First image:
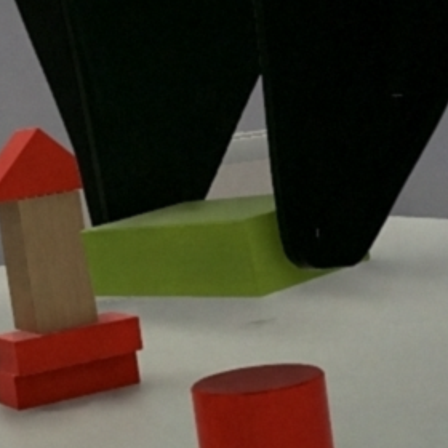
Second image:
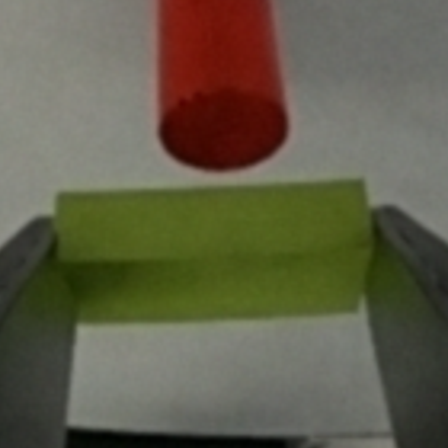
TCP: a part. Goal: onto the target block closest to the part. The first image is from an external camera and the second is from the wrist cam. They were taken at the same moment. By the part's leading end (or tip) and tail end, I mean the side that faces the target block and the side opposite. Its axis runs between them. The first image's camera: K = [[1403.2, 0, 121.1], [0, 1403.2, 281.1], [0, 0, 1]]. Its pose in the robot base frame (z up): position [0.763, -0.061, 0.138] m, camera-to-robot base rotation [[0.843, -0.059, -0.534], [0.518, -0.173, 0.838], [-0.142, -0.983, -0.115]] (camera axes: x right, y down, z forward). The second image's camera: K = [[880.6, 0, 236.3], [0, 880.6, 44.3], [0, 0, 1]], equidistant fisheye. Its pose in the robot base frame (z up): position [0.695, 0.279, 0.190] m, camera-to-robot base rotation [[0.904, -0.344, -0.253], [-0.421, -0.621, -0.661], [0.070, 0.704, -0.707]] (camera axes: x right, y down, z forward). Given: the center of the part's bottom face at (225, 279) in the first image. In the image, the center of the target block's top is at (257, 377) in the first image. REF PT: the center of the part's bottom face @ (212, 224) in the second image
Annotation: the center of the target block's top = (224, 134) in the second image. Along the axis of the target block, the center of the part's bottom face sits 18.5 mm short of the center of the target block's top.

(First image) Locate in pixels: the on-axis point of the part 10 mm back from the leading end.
(214, 226)
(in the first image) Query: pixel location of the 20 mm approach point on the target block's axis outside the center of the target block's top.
(242, 270)
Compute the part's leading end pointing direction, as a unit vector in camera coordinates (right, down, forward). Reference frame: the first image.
[0.21, 0.97, 0.13]
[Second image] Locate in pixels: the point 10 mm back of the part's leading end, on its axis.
(214, 276)
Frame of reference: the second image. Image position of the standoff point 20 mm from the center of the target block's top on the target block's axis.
(231, 224)
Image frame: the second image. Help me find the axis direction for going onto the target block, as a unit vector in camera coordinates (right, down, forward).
[-0.07, -0.70, 0.71]
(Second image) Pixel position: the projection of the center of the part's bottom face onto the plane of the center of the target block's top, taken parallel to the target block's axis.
(207, 141)
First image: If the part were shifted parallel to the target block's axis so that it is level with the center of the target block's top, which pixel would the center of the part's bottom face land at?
(238, 378)
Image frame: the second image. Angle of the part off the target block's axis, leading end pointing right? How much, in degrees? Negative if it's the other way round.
1
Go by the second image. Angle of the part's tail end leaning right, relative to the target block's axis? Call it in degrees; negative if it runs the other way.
-1
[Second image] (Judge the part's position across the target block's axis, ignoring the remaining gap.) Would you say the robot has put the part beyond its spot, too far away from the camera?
Yes
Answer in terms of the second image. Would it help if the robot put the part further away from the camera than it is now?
No
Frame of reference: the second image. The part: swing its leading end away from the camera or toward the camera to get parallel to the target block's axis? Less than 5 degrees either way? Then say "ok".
ok
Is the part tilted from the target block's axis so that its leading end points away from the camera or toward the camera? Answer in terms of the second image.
toward
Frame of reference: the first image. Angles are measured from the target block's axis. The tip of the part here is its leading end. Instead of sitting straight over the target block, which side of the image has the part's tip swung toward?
Right
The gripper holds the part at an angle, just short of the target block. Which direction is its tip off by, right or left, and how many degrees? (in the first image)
Right, 4 degrees
